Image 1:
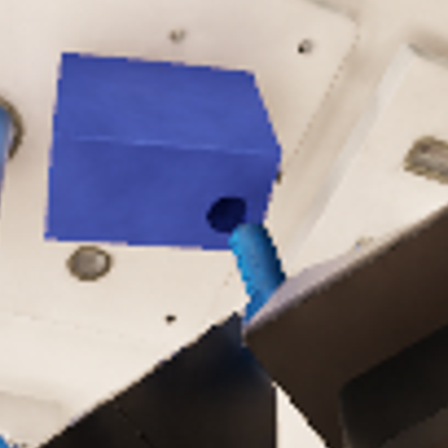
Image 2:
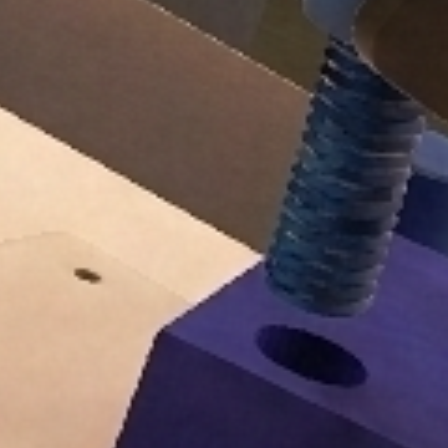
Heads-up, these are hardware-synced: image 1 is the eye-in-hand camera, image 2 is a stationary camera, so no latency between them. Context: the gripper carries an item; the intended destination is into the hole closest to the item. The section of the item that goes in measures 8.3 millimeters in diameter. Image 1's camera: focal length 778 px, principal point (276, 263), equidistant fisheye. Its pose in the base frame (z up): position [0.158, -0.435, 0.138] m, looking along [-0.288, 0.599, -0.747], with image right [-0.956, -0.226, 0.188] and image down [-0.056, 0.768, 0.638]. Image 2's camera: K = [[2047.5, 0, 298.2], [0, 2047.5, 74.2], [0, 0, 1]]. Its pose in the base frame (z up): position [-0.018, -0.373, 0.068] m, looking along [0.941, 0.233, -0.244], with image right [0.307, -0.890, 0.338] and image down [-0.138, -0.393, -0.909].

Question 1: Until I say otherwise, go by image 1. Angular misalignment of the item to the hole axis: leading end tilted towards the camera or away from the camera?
towards

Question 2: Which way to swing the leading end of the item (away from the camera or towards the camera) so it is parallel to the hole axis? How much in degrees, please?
away, 6°
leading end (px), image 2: (316, 290)

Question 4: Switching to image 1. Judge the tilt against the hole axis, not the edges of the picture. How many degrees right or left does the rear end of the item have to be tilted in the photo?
3° left.

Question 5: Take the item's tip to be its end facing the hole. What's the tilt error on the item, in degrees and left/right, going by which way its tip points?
3° left
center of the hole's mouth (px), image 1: (229, 215)
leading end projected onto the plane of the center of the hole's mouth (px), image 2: (288, 364)
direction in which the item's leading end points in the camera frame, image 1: [-0.26, -0.69, 0.68]
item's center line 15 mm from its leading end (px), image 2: (370, 100)
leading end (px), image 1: (249, 237)
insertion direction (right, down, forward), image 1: [-0.19, -0.64, 0.75]
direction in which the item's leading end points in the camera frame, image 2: [-0.25, 0.92, 0.31]
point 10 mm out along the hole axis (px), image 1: (236, 245)
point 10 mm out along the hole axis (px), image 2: (356, 235)
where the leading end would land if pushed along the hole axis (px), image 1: (244, 218)
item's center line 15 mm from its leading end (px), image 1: (268, 291)

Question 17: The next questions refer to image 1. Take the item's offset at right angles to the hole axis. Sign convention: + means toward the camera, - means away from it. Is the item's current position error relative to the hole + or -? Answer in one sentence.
The error is -.

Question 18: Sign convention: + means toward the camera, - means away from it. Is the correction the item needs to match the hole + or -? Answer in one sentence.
The correction is +.
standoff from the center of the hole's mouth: 6.1 mm
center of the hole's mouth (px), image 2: (310, 355)
